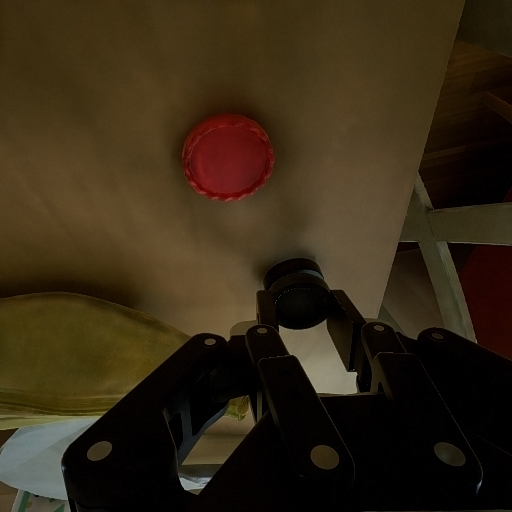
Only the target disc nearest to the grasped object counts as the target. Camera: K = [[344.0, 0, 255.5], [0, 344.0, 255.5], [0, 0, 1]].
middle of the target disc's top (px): [295, 288]
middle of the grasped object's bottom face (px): [298, 297]
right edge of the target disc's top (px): [324, 279]
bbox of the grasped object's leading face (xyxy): [267, 272, 330, 319]
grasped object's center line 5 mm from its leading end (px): [299, 304]
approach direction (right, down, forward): [-0.18, -0.73, 0.66]
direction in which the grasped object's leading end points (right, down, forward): [-0.01, -0.58, 0.82]
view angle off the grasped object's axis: 43°
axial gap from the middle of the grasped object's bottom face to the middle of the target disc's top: 7.7 mm
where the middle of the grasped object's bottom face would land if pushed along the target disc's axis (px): [294, 285]
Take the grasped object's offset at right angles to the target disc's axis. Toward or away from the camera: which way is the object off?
Toward the camera
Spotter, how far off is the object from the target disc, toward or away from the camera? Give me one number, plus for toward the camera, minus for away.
+3.2 mm
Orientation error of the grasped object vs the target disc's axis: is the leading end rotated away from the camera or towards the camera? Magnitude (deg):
away, 15°
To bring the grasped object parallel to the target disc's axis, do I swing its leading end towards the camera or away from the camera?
towards
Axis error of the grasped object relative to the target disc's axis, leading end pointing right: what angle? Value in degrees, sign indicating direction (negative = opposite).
6
